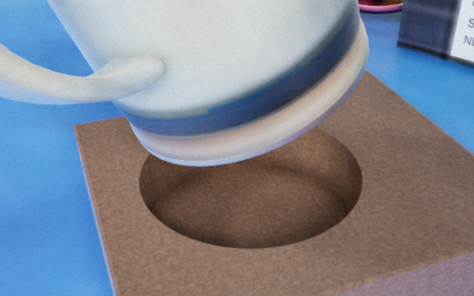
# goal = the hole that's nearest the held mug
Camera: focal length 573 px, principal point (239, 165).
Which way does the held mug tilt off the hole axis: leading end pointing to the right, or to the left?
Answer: Right
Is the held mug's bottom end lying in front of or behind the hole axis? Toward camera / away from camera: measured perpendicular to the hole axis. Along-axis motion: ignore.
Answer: In front
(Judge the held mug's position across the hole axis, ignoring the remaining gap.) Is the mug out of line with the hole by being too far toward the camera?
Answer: Yes
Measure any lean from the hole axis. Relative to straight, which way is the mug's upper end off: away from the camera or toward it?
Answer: Its upper end is off toward the camera.
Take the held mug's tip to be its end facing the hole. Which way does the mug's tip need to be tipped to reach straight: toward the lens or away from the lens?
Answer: Toward the lens, by 7°.
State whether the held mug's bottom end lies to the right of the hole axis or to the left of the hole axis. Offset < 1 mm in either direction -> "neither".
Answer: Left
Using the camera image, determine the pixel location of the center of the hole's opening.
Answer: (250, 171)
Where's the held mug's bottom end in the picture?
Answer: (245, 77)
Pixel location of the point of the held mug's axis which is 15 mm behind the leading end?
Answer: (228, 38)
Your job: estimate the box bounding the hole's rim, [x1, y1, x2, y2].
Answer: [139, 115, 362, 248]
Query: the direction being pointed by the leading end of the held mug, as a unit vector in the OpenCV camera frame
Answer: [0.36, 0.69, 0.63]
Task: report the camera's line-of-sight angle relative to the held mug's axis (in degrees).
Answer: 58
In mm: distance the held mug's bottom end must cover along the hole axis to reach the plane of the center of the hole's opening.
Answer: 40.9 mm
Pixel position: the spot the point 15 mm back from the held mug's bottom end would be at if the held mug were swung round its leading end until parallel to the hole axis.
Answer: (245, 33)
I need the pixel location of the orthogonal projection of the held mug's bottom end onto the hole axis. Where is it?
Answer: (250, 71)
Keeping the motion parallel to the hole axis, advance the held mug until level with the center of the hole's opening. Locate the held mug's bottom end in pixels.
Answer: (246, 177)
